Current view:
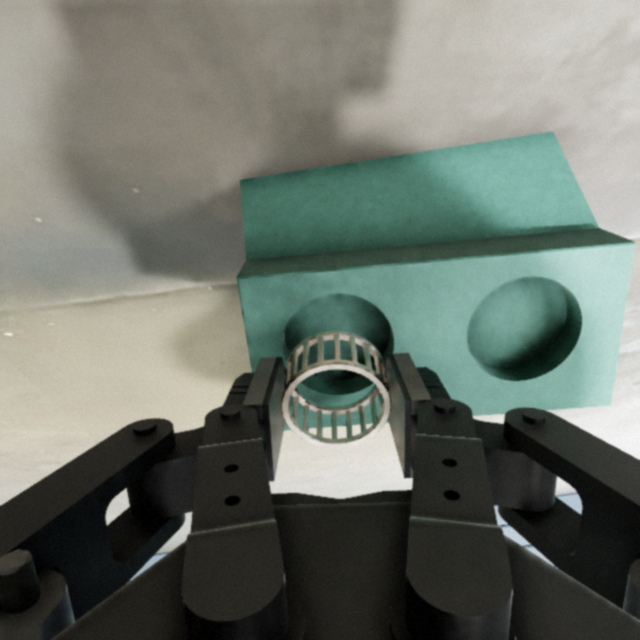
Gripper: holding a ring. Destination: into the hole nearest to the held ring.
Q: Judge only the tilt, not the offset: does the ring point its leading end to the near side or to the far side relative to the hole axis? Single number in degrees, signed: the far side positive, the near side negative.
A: -8

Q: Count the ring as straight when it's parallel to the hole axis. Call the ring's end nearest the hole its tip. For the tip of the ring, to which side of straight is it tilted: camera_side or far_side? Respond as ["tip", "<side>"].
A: ["tip", "camera_side"]

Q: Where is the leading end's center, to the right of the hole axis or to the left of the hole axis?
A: left

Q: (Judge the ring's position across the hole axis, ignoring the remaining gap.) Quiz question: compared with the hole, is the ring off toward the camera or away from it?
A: Away from it

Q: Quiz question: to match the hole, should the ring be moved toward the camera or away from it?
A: Toward it

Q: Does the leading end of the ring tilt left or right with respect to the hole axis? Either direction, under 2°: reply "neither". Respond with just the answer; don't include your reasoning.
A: neither

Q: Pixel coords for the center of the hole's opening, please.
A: (338, 346)

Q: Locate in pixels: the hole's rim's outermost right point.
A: (394, 343)

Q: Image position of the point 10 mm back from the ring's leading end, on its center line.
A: (335, 391)

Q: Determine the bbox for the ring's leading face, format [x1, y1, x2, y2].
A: [284, 330, 384, 411]

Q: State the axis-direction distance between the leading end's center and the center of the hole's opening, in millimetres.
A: 7.3 mm

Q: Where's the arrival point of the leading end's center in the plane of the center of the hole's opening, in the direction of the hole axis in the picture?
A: (334, 362)
